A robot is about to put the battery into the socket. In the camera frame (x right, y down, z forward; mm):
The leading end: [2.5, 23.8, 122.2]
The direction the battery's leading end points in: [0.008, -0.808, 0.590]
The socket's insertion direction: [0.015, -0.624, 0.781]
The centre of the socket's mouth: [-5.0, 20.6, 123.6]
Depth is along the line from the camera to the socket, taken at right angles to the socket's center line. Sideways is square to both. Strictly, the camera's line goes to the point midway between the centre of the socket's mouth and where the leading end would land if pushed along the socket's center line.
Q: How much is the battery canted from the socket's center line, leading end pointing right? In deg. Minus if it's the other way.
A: -1

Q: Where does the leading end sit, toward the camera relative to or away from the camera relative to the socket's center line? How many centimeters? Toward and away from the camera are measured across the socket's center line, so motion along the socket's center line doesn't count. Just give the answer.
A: away, 0.2 cm

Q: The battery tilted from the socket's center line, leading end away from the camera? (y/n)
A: no

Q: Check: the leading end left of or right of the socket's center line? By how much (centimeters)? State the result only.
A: right, 0.8 cm
